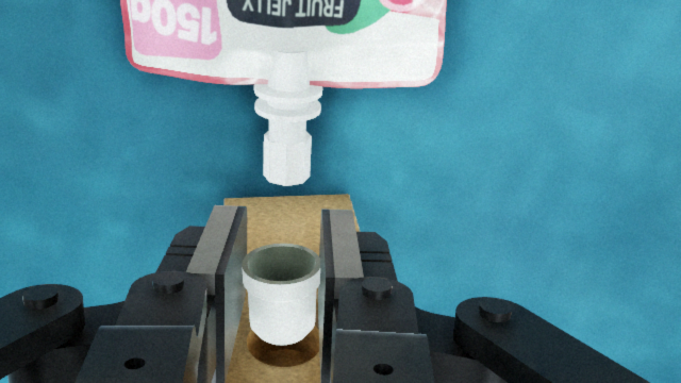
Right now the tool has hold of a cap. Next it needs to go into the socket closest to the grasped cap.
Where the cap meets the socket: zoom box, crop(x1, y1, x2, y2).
crop(190, 203, 370, 383)
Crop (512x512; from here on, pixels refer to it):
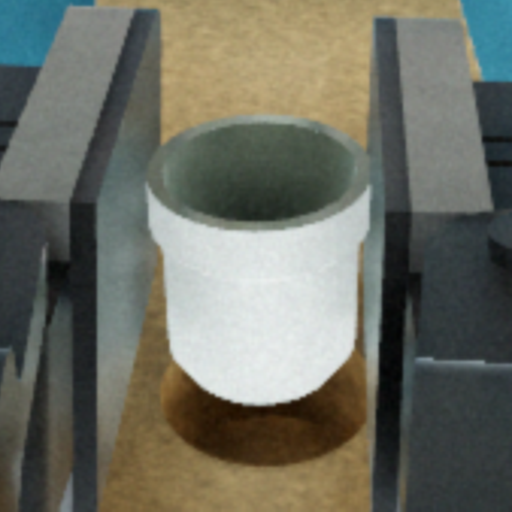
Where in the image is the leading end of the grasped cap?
[262, 356]
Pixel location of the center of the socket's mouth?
[268, 389]
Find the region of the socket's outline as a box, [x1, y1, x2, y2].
[159, 319, 375, 467]
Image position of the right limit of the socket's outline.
[378, 387]
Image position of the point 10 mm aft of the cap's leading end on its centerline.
[261, 247]
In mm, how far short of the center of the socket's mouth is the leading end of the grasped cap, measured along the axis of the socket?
1.4 mm
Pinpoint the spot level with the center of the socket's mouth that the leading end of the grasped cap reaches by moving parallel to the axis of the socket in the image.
[262, 370]
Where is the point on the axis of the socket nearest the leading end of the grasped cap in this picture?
[268, 376]
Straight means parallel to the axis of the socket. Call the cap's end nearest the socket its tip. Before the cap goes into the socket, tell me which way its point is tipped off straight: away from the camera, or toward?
Toward
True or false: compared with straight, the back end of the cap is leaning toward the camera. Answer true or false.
false
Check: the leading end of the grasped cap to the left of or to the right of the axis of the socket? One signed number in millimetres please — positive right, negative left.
-0.4
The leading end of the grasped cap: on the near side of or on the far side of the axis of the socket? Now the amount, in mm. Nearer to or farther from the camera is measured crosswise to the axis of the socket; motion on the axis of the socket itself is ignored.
2.3 mm to the far side
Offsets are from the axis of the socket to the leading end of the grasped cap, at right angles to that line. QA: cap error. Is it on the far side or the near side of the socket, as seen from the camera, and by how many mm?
Far side, 2.3 mm
